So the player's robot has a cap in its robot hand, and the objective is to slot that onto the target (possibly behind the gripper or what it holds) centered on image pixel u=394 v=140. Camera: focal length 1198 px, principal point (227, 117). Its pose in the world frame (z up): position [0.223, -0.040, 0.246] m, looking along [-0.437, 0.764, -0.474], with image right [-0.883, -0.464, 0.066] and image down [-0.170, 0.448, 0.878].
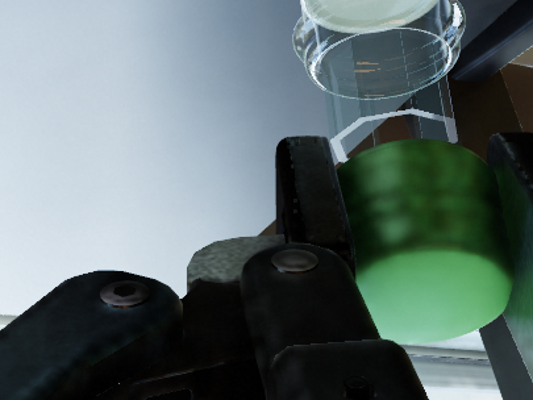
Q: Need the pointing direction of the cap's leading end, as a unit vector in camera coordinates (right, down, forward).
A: [-0.02, -0.74, 0.67]

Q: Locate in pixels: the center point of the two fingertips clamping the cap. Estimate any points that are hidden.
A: (405, 196)

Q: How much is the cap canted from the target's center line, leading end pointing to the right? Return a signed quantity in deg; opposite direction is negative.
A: 0.0

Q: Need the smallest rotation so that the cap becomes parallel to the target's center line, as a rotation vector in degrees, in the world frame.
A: [-11, -9, 0]

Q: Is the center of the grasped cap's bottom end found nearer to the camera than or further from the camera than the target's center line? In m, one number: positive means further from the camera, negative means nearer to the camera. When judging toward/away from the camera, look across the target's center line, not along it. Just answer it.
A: -0.0098

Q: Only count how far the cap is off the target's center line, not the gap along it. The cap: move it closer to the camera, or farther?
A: Farther

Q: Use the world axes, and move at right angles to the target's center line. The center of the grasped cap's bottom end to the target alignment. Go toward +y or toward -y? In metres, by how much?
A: +y, 0.0082 m

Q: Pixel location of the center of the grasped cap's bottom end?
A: (408, 194)

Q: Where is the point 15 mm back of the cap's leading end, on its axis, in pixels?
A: (421, 281)

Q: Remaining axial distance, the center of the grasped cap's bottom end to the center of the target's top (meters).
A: 0.0136 m

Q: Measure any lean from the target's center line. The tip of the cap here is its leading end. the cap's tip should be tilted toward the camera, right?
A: yes

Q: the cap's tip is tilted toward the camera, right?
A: no

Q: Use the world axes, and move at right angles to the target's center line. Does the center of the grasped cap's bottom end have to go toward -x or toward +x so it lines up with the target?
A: -x

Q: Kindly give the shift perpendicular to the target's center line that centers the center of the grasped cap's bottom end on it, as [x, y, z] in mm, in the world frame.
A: [-5.5, 8.2, 0.0]

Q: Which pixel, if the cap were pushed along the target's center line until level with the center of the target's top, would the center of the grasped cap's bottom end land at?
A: (395, 110)

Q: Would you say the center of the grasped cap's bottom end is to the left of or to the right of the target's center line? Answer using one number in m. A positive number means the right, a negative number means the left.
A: 0.0008

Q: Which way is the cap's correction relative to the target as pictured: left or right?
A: Left

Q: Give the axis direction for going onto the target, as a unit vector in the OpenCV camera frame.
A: [-0.07, -0.88, 0.47]

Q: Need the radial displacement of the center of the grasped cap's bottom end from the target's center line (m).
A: 0.0098 m
